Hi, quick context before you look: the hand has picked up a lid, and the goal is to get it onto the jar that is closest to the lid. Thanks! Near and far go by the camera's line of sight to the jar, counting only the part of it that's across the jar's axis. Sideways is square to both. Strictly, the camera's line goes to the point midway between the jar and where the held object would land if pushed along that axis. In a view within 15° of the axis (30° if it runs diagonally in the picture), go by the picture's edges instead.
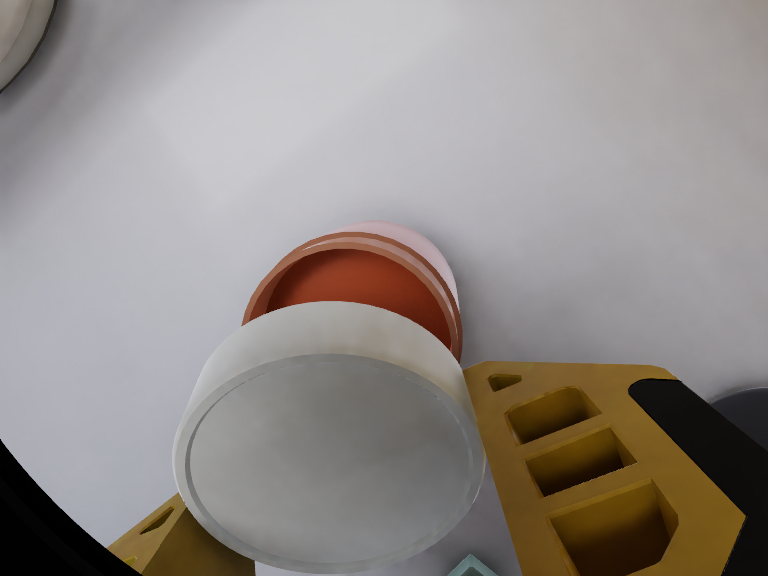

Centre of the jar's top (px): [346, 352]
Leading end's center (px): [334, 419]
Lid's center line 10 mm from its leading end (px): [332, 456]
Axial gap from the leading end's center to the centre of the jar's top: 1.32 cm
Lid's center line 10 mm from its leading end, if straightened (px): [323, 442]
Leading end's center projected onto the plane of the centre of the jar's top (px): [346, 394]
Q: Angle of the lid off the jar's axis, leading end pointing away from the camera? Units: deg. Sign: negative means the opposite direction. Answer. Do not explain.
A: -12
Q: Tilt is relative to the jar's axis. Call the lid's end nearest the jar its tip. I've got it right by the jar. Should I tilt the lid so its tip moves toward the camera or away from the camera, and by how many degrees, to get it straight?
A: Tip away from the camera, 12°
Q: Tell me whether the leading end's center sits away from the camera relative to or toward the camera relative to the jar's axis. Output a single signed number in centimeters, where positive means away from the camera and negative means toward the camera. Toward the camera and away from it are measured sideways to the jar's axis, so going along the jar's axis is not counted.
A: 0.88
